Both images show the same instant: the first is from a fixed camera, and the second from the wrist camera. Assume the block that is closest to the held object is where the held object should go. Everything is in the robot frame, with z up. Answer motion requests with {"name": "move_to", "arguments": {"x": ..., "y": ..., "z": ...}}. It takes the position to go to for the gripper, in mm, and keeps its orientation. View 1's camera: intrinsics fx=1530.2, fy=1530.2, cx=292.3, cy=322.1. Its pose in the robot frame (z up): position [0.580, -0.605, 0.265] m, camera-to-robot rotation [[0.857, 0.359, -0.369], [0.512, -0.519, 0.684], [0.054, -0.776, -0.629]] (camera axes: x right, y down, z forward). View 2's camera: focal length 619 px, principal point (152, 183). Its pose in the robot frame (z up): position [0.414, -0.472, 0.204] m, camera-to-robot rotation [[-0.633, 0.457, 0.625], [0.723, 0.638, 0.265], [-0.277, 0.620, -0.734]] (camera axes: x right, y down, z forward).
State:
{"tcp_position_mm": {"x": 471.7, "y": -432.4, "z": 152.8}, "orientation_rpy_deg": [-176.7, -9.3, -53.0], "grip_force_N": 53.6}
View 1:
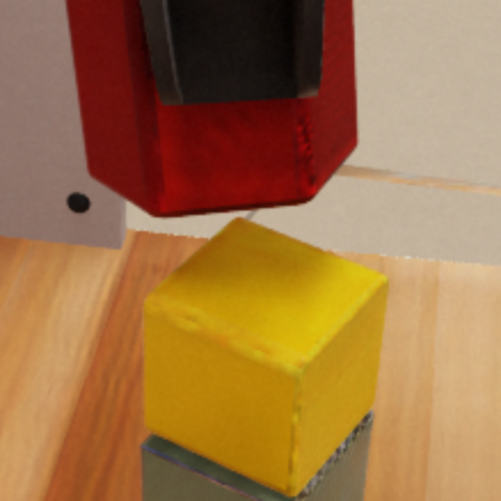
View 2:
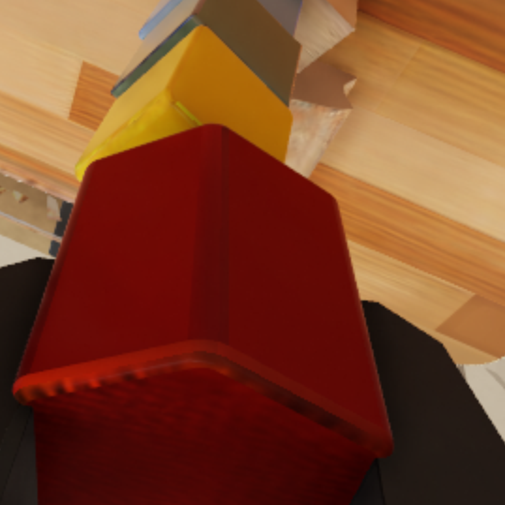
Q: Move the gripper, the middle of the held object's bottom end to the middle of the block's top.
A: {"name": "move_to", "arguments": {"x": 482.6, "y": -435.5, "z": 136.3}}
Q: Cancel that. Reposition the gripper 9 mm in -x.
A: {"name": "move_to", "arguments": {"x": 462.7, "y": -432.4, "z": 152.8}}
